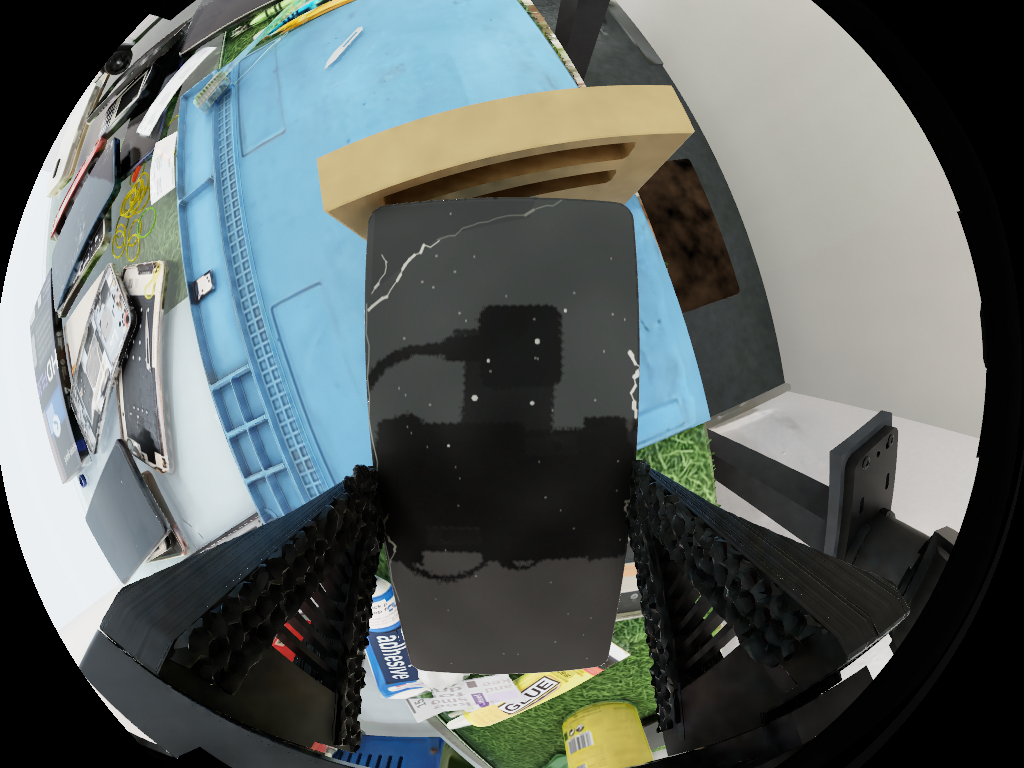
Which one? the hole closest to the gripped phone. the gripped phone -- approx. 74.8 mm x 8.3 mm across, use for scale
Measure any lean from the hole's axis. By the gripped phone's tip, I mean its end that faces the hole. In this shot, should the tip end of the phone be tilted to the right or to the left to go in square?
It should be tilted to the left.
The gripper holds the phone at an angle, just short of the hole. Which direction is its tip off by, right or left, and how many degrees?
Right, 14 degrees
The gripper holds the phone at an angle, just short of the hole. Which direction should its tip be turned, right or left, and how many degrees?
Left, 14 degrees
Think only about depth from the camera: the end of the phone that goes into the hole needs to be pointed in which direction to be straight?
Toward the camera
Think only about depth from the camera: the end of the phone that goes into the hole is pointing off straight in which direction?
Away from the camera
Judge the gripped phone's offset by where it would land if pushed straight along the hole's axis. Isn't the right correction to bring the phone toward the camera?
No
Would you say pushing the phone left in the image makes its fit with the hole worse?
Yes
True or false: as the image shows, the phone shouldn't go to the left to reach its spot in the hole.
True
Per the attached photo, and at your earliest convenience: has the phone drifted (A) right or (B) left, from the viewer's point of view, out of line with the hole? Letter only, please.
B
